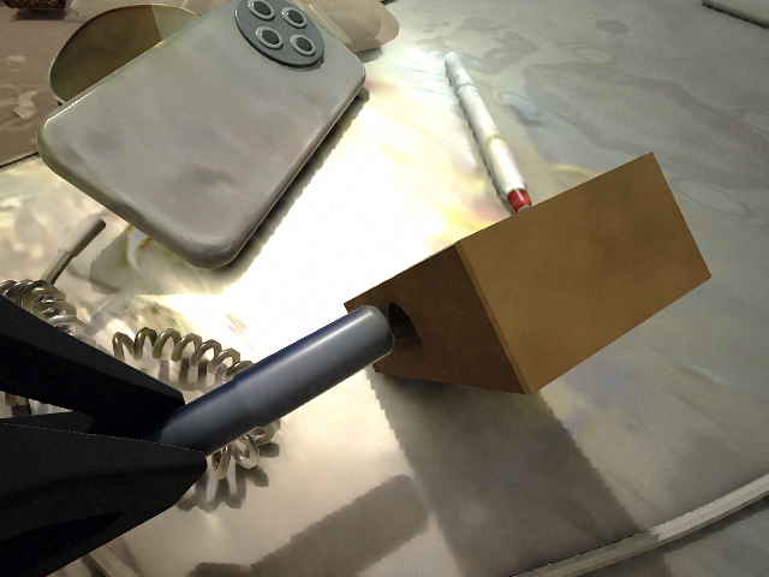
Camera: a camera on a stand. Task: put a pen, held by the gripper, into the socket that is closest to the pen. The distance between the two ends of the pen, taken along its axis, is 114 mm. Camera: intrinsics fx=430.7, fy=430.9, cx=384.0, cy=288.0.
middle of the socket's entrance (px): (405, 333)
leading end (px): (384, 324)
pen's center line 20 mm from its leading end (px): (309, 366)
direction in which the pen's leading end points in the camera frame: [0.85, -0.45, 0.28]
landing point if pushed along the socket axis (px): (392, 320)
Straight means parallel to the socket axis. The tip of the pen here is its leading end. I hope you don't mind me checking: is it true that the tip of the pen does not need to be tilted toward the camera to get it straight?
Yes
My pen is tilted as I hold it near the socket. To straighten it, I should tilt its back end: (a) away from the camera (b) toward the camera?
b
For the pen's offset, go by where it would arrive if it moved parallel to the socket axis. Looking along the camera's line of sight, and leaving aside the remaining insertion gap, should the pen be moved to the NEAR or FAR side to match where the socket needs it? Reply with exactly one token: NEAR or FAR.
NEAR
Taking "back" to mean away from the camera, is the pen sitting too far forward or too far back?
too far back
